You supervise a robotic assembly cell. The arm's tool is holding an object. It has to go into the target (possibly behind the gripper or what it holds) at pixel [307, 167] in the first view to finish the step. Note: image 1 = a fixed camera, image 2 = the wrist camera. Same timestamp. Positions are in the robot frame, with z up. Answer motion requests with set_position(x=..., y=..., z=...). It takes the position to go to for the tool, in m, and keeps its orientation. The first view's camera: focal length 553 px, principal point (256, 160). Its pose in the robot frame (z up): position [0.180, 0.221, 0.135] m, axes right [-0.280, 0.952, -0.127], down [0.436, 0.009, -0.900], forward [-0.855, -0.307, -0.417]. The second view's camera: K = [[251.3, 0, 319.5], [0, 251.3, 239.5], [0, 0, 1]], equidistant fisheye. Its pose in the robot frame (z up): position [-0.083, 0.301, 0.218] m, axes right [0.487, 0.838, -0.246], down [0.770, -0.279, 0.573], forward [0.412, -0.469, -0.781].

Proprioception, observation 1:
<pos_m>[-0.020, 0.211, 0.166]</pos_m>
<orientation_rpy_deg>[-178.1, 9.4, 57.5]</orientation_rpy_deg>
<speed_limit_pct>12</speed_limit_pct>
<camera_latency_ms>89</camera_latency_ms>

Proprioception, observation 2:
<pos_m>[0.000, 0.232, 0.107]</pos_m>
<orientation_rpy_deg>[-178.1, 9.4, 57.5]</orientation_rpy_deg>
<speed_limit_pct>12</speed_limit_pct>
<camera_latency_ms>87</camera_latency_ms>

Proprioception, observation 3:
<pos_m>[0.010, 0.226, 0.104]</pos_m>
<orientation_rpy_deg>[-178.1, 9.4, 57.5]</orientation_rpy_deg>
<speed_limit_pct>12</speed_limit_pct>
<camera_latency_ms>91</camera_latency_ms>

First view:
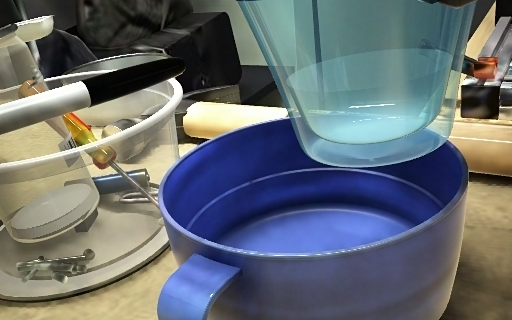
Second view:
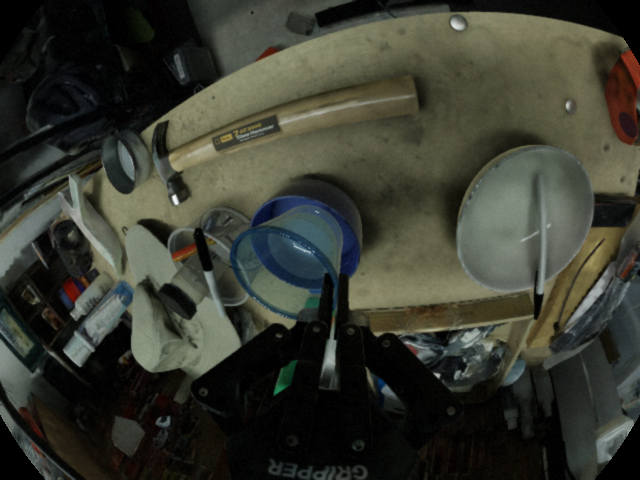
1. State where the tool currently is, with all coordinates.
[0.010, 0.226, 0.104]

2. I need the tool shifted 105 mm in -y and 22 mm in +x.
set_position(x=0.032, y=0.121, z=0.104)

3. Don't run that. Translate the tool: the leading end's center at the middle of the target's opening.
set_position(x=0.024, y=0.204, z=0.100)
